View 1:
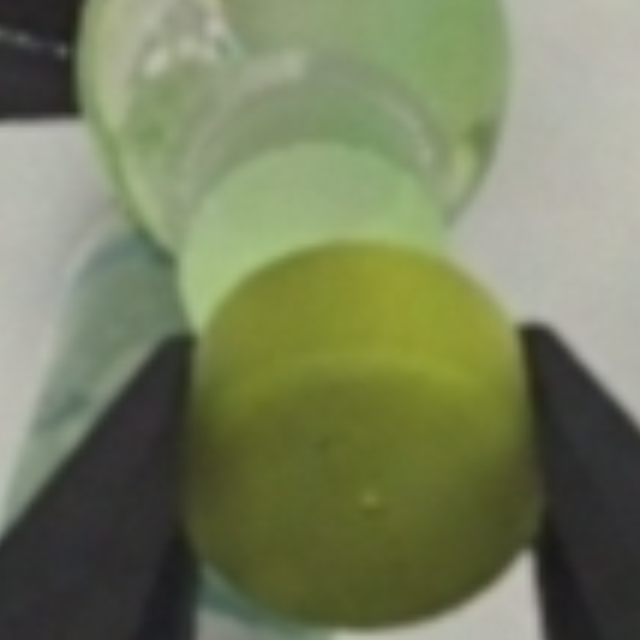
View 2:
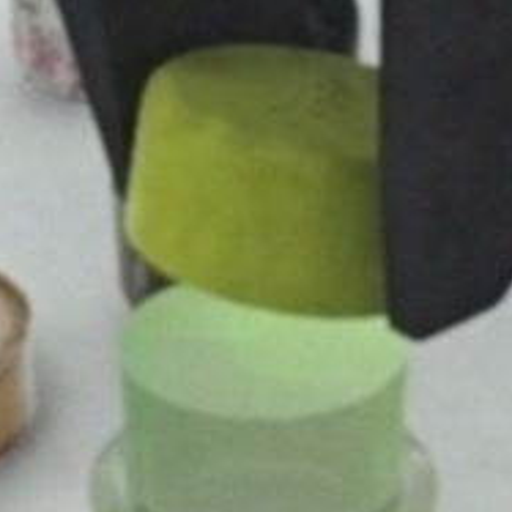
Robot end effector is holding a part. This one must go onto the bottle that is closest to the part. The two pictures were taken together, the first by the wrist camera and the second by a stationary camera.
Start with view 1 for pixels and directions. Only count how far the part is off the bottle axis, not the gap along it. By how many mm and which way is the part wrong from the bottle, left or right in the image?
3 mm right
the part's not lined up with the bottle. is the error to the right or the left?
to the right
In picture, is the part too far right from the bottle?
Yes
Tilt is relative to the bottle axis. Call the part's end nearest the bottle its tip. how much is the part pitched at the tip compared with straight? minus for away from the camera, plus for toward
+8°
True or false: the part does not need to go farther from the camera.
True
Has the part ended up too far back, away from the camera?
Yes
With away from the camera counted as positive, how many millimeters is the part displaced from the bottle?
8 mm
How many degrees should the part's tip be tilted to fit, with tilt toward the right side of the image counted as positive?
-6°
